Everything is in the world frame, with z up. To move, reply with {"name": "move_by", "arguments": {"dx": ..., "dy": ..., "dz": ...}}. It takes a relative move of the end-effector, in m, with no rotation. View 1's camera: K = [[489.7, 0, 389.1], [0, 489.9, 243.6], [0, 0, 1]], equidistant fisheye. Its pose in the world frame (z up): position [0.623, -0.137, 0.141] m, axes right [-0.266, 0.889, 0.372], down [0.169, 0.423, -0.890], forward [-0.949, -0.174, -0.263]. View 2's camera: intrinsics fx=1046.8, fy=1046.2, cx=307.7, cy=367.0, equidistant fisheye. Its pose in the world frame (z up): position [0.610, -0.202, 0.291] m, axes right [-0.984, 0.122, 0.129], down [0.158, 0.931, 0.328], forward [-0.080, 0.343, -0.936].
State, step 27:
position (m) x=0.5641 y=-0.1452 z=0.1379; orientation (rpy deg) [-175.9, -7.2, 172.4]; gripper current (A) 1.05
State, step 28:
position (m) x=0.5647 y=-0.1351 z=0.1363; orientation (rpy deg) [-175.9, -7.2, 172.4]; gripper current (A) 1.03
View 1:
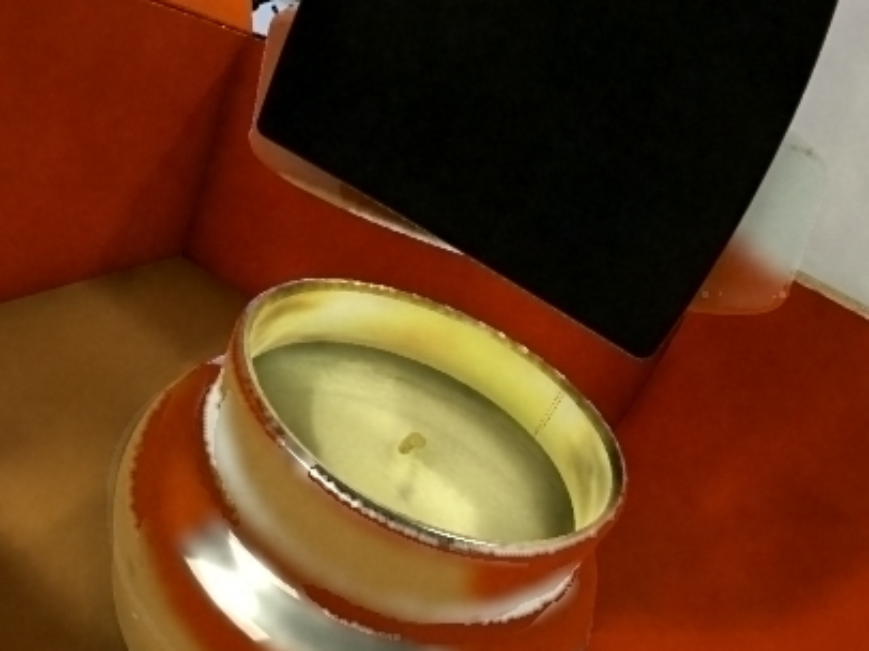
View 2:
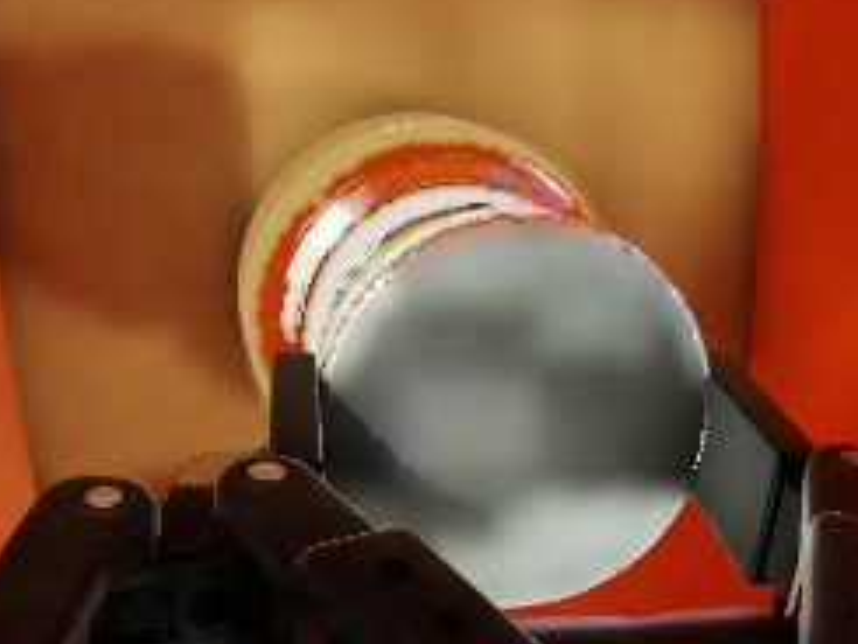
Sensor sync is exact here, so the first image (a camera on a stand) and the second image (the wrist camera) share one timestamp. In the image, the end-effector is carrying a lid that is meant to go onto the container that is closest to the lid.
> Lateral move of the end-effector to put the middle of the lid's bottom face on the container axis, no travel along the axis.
{"name": "move_by", "arguments": {"dx": -0.0019, "dy": 0.0020, "dz": 0.0000}}

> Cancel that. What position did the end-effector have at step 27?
x=0.5641 y=-0.1452 z=0.1379
